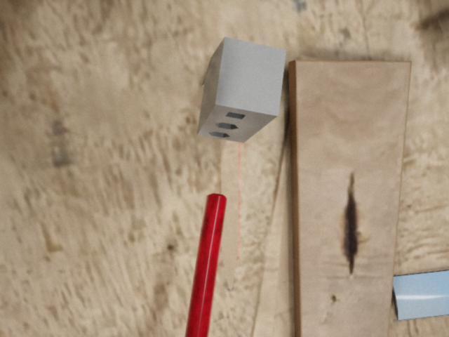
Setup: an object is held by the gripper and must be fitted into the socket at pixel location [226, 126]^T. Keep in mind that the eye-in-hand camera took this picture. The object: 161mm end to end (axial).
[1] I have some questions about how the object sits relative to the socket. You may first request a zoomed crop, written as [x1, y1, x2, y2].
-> [110, 20, 370, 280]
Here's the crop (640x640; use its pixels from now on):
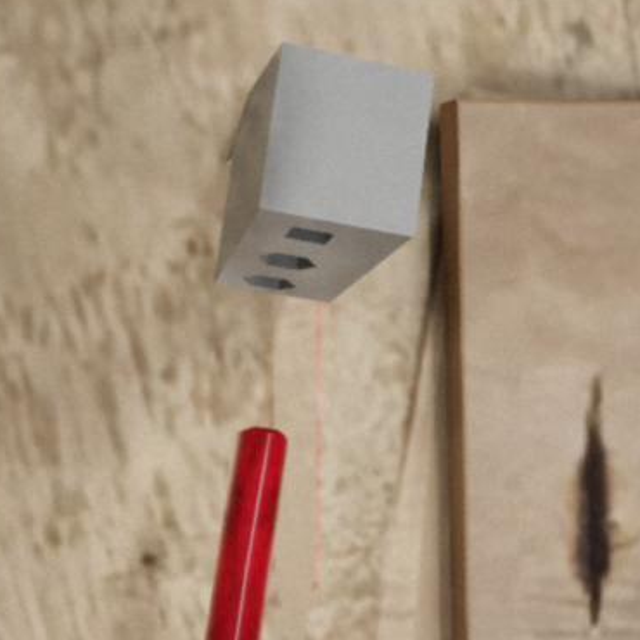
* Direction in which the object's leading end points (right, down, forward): [0.14, -0.96, 0.24]
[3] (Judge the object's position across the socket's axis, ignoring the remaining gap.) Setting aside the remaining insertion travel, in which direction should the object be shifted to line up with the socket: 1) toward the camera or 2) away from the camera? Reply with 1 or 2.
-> 2
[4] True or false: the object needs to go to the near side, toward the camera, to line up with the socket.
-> False
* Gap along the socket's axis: 34.2 mm
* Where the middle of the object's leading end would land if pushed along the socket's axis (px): [288, 249]
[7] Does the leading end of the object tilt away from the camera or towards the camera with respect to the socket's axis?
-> Away
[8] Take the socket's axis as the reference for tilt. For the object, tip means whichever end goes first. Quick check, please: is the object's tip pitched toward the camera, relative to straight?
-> No
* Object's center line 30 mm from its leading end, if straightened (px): [239, 598]
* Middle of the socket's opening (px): [286, 261]
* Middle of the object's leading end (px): [263, 430]
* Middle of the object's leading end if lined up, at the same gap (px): [262, 434]
